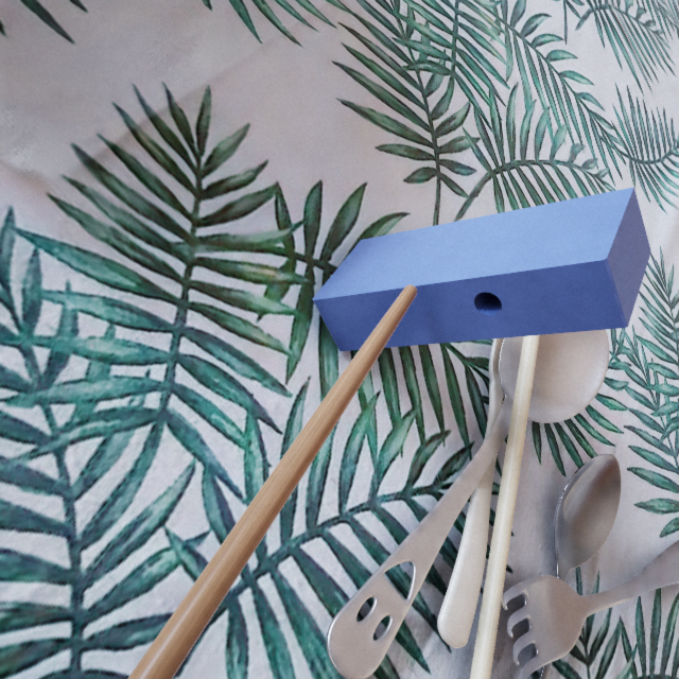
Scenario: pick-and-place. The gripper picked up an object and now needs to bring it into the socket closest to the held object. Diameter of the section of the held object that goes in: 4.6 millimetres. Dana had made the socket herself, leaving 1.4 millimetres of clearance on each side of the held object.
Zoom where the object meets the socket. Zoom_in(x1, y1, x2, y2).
zoom_in(290, 210, 550, 470)
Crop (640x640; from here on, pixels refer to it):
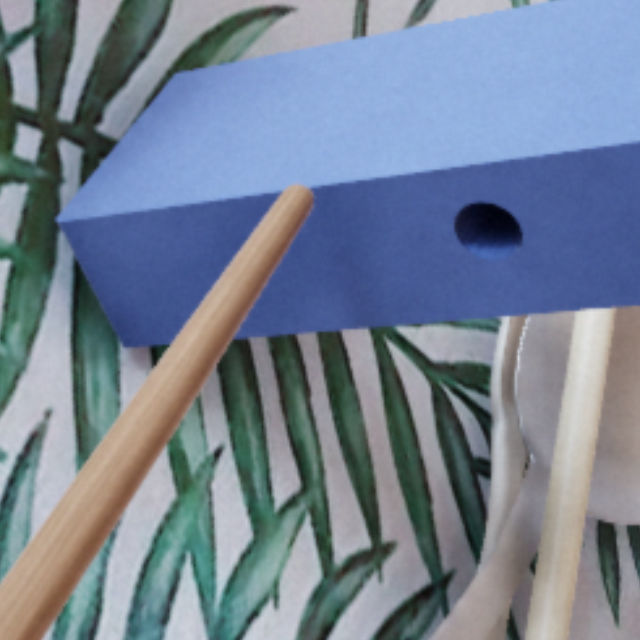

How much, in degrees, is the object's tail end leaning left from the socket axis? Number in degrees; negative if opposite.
0

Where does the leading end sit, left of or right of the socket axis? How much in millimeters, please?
left, 18.9 mm

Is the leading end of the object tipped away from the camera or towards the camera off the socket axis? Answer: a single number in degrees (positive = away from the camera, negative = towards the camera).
4

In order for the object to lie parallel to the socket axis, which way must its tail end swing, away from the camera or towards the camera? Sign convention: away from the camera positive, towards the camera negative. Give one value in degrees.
4

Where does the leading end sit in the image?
(301,194)

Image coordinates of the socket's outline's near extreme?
(503,208)

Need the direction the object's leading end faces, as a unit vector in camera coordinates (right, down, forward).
[0.41, -0.56, 0.72]

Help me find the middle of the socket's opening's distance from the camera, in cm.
19.6 cm

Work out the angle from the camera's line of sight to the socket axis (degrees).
40°

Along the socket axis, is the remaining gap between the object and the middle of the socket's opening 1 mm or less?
no

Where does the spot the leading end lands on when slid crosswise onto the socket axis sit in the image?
(476,252)

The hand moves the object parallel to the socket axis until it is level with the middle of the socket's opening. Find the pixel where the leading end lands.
(315,174)
